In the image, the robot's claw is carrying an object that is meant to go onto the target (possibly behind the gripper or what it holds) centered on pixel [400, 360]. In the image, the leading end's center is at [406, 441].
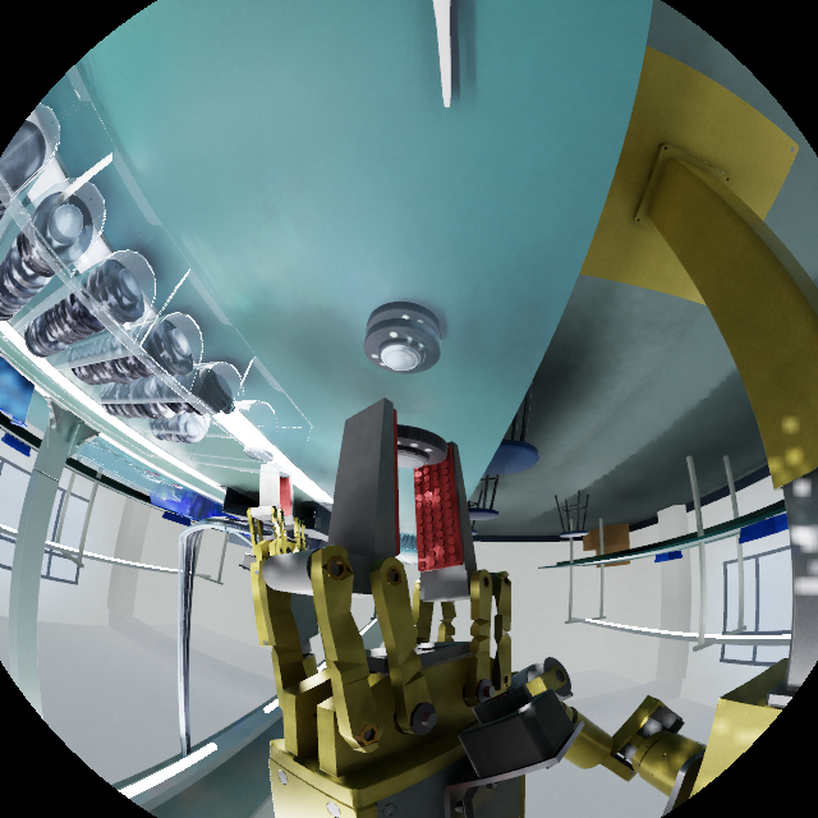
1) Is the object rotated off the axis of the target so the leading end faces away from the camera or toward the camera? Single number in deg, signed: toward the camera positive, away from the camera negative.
3
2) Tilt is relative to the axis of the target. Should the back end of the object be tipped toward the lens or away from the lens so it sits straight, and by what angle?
Toward the lens, 3°
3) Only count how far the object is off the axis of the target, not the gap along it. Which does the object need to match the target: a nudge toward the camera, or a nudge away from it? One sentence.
It needs a nudge toward the camera.
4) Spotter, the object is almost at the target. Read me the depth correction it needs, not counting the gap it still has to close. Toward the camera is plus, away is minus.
+10.3 mm
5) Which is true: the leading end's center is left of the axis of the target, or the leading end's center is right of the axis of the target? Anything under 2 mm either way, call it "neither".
Right
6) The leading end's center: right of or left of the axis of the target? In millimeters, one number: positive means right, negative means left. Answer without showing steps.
6.7
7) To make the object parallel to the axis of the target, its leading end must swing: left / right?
Left
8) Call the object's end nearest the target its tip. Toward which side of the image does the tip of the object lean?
Right
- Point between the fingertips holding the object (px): [405, 438]
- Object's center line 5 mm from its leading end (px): [404, 451]
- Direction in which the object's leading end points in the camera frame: [0.15, -0.89, 0.42]
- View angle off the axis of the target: 54°
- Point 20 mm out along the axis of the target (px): [395, 398]
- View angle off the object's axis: 70°
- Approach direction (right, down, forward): [0.09, -0.88, 0.47]
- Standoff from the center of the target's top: 34.6 mm
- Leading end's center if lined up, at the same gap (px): [391, 429]
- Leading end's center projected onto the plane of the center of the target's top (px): [413, 374]
